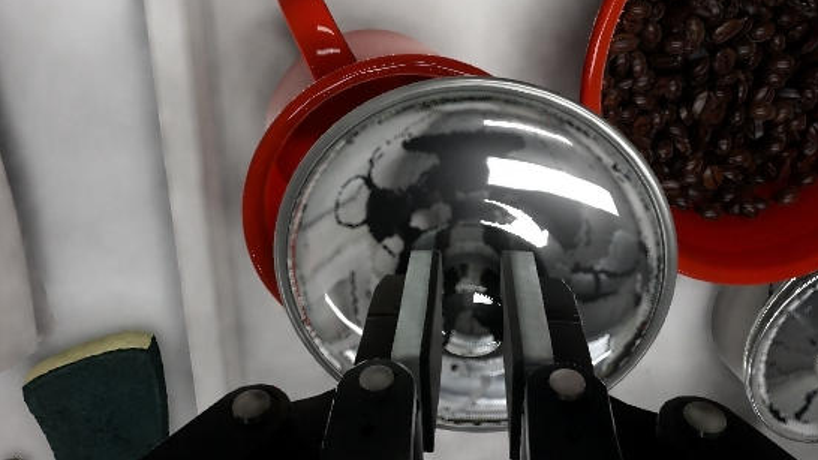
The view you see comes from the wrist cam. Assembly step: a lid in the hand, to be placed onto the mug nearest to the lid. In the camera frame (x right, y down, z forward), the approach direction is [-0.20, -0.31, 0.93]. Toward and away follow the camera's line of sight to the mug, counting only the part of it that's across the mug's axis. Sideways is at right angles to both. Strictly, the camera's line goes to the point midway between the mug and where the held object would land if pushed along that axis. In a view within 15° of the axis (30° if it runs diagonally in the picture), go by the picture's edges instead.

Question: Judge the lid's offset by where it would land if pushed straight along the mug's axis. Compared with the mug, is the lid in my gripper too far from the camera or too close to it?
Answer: It's too far from the camera.
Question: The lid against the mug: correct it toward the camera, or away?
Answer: toward the camera
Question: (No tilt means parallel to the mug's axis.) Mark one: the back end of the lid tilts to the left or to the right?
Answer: left
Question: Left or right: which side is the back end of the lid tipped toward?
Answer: Left
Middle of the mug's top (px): [407, 211]
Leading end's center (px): [470, 267]
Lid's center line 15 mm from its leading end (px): [469, 302]
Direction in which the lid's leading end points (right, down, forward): [0.08, -0.33, 0.94]
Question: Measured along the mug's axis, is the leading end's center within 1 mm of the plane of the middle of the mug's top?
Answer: No
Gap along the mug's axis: 34.0 mm
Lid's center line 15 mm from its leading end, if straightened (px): [489, 300]
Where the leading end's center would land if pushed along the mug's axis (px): [437, 209]
